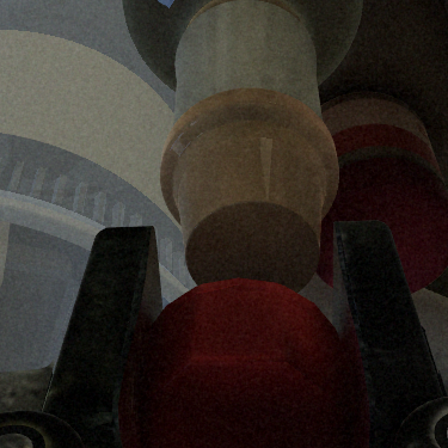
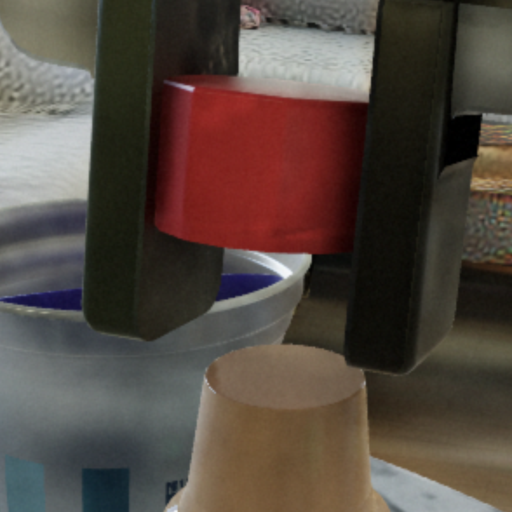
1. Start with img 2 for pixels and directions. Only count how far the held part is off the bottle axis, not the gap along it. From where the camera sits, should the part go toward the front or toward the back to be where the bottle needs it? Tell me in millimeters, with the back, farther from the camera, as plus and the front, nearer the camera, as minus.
+2 mm
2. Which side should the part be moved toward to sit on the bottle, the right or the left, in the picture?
right
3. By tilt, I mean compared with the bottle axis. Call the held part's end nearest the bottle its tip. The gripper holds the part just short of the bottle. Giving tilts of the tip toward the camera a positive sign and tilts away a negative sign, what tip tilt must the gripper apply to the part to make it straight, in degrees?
-8°
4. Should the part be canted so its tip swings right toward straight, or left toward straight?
Right
